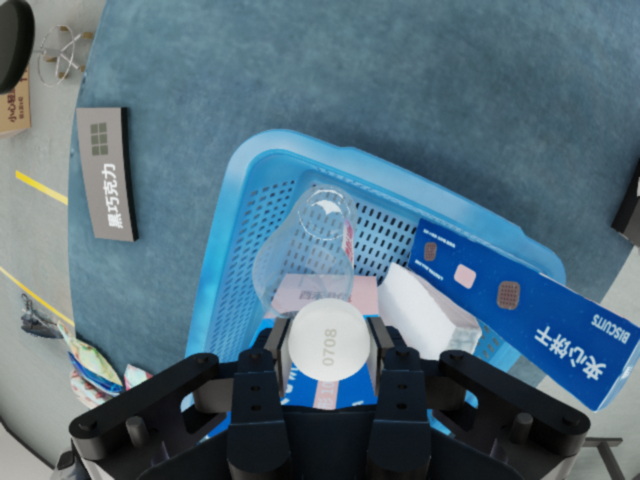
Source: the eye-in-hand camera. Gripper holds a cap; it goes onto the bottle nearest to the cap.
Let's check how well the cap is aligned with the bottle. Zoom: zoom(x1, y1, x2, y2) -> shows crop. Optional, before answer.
zoom(200, 150, 460, 410)
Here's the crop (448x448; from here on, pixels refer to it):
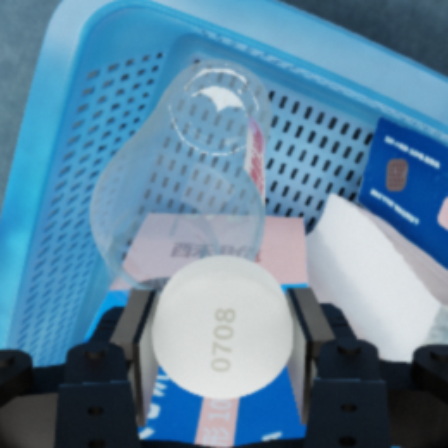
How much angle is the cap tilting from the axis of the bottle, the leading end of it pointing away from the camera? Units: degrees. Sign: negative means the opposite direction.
15
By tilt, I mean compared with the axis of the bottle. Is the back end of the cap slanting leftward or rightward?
It slants rightward.
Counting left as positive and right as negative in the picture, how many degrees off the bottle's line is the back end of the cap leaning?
-3°
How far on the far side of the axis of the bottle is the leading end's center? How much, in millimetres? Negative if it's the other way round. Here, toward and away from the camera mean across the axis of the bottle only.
2.3
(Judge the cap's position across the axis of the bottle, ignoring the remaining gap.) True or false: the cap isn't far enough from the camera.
False
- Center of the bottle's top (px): (154, 278)
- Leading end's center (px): (222, 315)
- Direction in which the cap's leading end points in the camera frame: [0.02, -0.12, 0.99]
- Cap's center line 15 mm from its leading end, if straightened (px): (216, 350)
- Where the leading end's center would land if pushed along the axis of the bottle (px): (224, 304)
